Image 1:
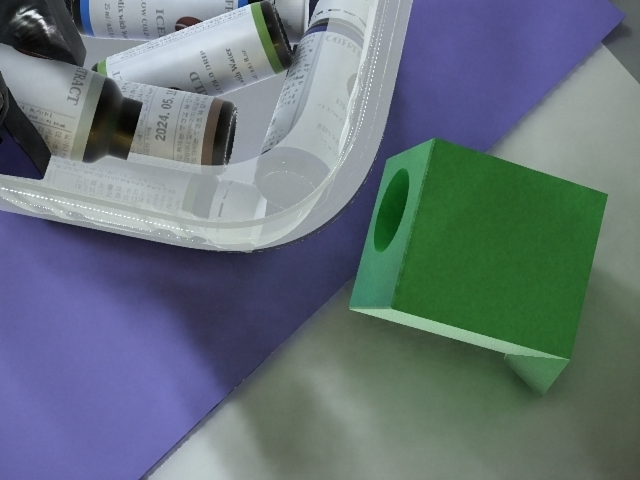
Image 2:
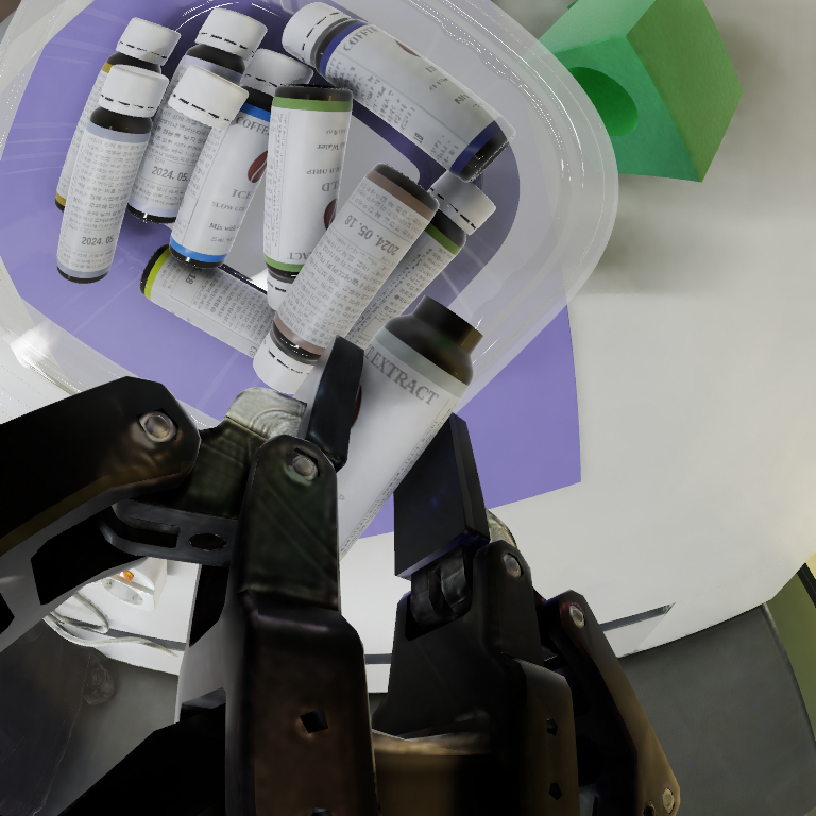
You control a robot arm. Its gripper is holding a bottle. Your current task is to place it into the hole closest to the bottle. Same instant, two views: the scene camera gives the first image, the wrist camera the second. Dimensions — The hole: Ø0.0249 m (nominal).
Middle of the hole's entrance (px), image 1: (391, 210)
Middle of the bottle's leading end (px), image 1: (134, 131)
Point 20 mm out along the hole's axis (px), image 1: (324, 189)
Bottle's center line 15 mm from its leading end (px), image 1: (78, 114)
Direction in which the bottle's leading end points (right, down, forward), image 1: [0.94, 0.27, 0.21]
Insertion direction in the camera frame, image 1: [0.93, 0.28, 0.22]
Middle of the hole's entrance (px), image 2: (596, 102)
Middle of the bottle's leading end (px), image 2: (454, 316)
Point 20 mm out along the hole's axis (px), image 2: (564, 146)
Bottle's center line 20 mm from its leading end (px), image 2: (402, 388)
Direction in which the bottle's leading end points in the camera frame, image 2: [0.57, -0.80, -0.17]
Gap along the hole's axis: 74.2 mm
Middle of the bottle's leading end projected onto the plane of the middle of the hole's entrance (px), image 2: (606, 103)
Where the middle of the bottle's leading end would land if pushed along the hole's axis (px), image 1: (394, 211)

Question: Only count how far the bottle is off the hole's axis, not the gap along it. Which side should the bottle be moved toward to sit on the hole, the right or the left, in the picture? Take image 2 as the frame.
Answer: left

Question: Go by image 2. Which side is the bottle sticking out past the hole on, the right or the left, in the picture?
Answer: right

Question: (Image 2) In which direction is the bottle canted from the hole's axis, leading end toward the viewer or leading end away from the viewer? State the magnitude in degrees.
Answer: 1 degree toward

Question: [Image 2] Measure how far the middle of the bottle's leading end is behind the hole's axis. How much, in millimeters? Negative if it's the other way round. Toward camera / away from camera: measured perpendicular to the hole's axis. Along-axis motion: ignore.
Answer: -2.4
